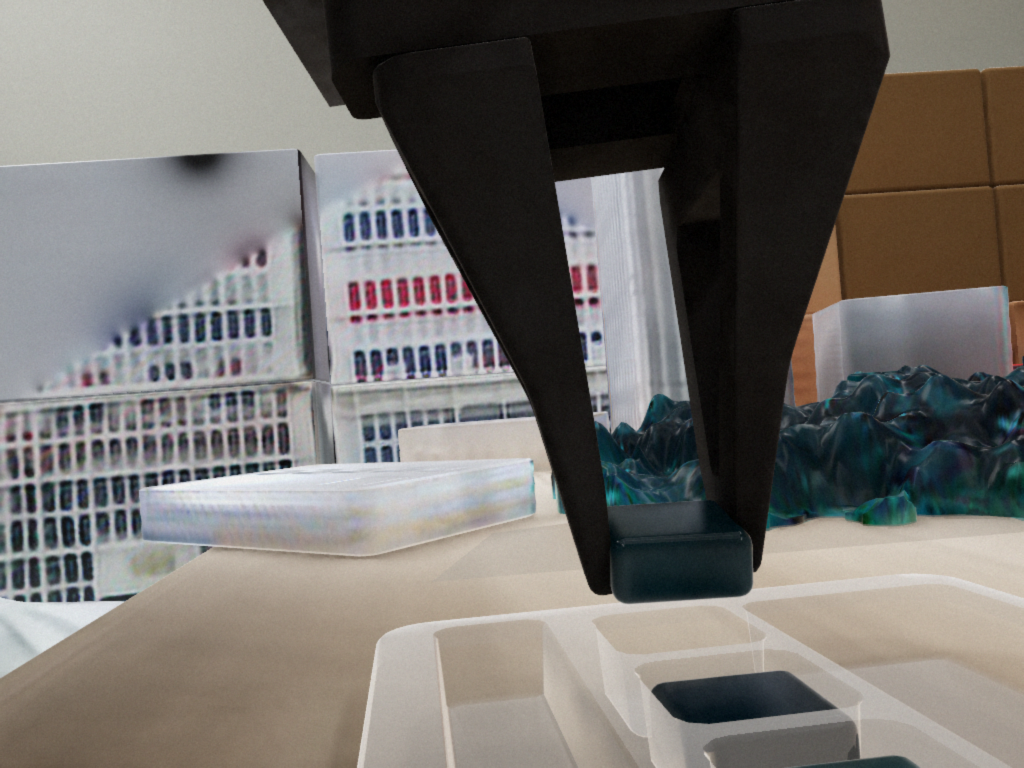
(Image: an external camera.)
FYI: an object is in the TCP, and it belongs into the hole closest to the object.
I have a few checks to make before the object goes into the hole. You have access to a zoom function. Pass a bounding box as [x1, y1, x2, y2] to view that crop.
[520, 448, 840, 768]
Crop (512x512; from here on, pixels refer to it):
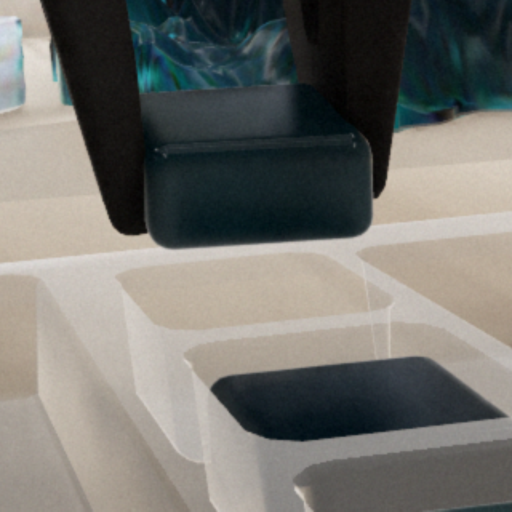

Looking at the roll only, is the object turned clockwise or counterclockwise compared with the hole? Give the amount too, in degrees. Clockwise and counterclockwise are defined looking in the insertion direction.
clockwise, 6°

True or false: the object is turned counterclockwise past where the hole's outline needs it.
False

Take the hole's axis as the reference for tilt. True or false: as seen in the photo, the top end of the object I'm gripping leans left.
False

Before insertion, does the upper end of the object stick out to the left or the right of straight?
right

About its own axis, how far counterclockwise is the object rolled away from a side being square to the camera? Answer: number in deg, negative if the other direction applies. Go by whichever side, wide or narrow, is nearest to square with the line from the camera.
11

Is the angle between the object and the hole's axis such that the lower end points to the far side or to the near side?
far side

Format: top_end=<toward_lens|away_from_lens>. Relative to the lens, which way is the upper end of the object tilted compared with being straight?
top_end=toward_lens

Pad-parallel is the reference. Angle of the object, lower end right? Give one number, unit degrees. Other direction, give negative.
-4

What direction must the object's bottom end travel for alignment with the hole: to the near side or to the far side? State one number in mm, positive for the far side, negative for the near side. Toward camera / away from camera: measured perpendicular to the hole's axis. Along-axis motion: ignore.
2.3

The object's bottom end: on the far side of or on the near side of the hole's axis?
near side

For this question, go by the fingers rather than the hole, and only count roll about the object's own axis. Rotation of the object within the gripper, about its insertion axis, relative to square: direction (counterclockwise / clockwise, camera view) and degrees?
counterclockwise, 2°
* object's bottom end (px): (242, 211)
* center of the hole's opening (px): (247, 287)
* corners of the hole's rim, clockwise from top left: (111, 271), (314, 250), (404, 306), (165, 332)
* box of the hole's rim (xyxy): [111, 250, 404, 332]
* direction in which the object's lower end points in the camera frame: [0.06, 0.99, 0.13]
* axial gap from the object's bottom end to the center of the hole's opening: 7.9 mm
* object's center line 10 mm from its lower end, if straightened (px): (234, 107)
